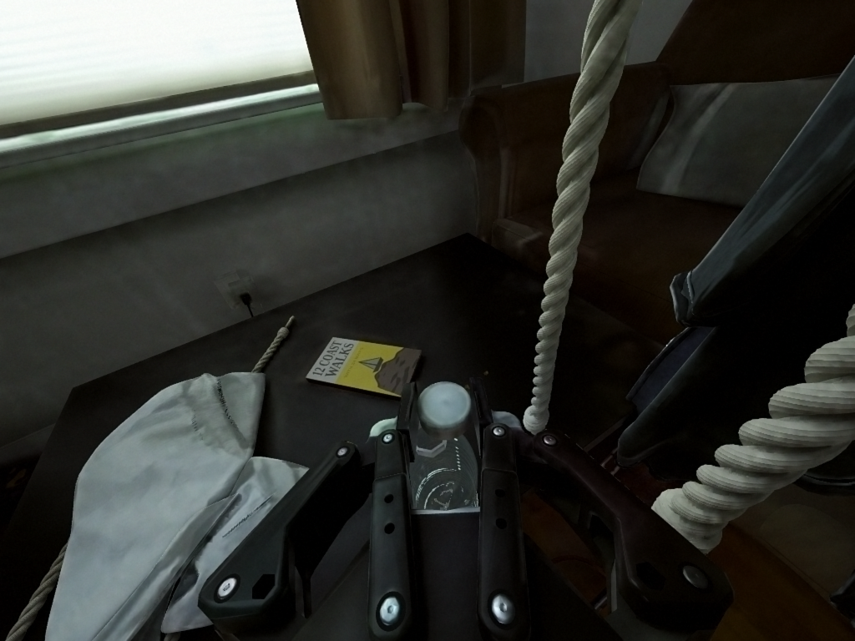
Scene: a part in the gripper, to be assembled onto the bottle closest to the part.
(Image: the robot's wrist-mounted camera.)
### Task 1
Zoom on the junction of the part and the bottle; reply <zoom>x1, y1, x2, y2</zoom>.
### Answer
<zoom>390, 360, 520, 490</zoom>
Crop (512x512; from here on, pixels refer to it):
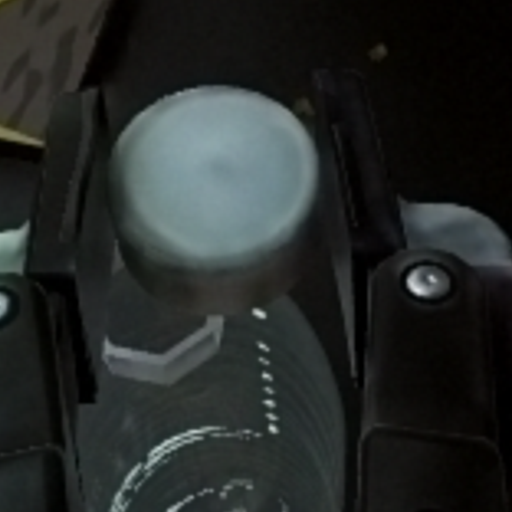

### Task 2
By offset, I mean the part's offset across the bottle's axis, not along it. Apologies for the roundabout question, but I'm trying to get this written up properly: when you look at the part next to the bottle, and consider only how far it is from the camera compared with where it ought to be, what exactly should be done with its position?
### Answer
Move it farther from the camera

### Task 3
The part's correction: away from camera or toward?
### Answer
Away from the camera.

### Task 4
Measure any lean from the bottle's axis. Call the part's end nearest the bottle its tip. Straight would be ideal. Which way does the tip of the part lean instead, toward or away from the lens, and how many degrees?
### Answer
Toward the lens, 4°

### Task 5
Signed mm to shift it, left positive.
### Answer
12.2 mm
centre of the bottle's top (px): (150, 289)
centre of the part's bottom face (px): (218, 217)
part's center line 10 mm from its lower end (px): (211, 176)
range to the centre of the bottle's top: 19.4 cm
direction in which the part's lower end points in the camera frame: [0.13, 0.77, 0.63]
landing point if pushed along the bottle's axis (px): (231, 304)
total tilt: 4°
